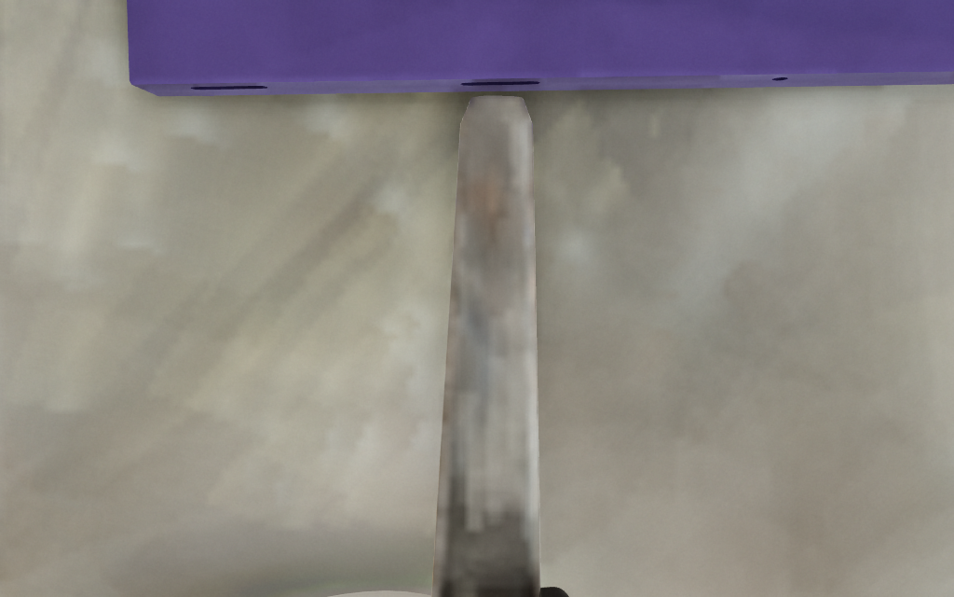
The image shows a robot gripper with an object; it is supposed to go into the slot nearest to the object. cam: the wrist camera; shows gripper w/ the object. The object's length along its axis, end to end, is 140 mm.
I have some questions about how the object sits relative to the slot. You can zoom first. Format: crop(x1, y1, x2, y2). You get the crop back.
crop(370, 30, 660, 320)
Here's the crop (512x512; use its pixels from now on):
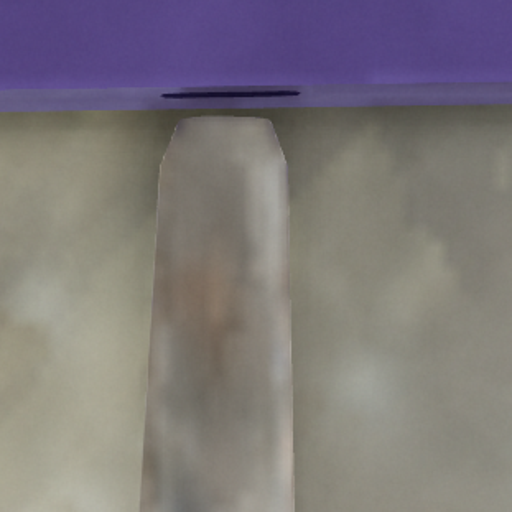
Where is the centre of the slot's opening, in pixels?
(230, 94)
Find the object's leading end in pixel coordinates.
(224, 119)
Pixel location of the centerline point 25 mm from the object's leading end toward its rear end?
(218, 405)
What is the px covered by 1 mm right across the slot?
11.5
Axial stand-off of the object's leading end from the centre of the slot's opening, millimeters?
2.4 mm
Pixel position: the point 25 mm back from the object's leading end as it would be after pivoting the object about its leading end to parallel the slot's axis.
(226, 409)
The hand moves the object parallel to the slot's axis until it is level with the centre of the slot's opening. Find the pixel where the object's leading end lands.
(224, 90)
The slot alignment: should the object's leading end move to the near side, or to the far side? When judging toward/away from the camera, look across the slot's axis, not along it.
Far side
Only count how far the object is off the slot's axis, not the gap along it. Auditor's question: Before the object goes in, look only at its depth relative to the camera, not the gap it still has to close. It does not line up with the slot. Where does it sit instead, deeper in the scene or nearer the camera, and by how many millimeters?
Nearer the camera, 1.7 mm
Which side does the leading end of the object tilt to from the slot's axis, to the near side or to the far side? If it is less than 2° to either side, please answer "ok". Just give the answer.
Far side
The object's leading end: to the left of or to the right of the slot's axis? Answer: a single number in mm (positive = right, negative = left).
-0.5
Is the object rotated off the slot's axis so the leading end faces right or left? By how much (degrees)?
Right, 1°
